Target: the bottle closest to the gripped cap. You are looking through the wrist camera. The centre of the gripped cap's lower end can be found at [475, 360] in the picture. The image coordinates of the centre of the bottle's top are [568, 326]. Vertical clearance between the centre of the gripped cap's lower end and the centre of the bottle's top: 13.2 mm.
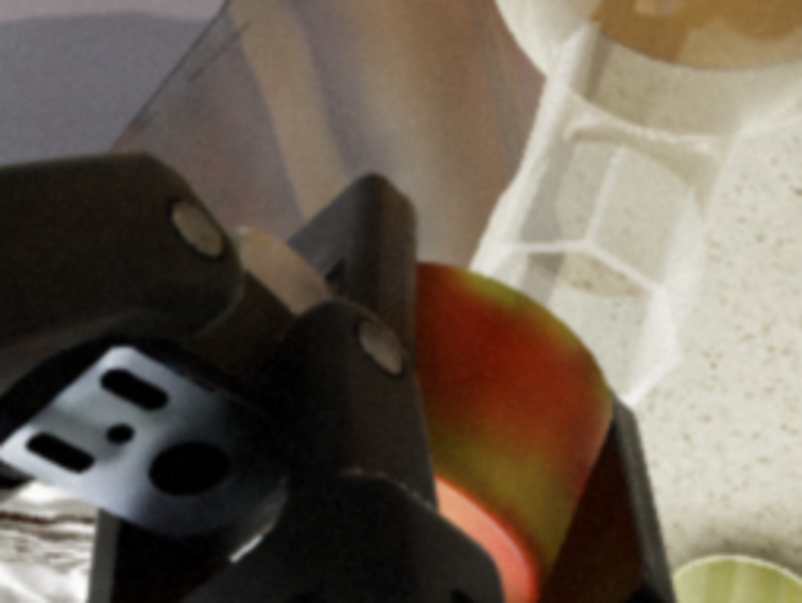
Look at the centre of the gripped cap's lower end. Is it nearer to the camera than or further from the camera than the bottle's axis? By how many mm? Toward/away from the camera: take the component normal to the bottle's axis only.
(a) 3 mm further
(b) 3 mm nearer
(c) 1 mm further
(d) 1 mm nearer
b

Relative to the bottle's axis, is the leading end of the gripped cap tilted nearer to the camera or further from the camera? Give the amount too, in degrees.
11° nearer

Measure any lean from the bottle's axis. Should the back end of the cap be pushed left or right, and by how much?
Right, 5°

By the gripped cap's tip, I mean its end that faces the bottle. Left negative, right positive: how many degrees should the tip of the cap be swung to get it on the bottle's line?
-5°

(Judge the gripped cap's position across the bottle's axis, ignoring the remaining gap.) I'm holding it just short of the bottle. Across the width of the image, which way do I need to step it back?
To the right.

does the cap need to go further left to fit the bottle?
no

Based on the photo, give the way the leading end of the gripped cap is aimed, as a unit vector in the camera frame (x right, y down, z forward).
[0.43, -0.69, 0.58]

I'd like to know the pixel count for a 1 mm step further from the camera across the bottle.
6.5

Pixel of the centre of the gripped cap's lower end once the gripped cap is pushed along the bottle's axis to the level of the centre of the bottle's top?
[506, 281]

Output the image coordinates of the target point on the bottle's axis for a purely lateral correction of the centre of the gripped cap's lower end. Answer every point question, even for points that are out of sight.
[541, 407]

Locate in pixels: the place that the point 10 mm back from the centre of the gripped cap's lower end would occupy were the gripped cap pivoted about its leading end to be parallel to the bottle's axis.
[448, 426]

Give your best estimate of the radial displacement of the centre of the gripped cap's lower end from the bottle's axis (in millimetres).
9
